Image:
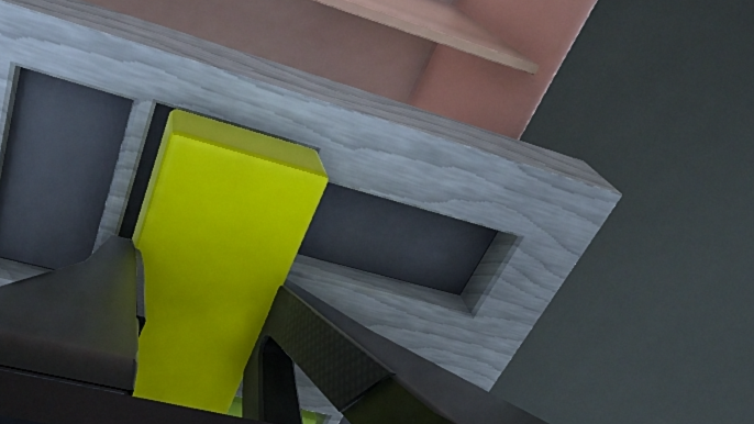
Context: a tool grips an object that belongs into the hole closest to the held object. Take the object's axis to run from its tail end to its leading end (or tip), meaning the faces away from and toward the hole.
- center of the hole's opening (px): (191, 260)
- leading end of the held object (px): (200, 258)
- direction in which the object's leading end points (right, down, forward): [-0.08, -0.51, 0.86]
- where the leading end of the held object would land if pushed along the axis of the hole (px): (199, 251)

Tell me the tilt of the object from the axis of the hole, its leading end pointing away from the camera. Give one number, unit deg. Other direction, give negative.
1

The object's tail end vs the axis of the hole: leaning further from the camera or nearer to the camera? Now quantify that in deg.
nearer, 1 degree

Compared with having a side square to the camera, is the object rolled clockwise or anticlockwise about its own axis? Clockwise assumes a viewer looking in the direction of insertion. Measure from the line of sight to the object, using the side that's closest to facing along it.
clockwise

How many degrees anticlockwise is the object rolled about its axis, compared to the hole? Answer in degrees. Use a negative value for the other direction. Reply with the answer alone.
0

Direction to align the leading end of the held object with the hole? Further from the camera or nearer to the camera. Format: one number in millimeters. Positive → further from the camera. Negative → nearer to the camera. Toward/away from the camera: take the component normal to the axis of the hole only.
2

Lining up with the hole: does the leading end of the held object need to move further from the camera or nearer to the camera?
further
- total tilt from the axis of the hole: 1 degree
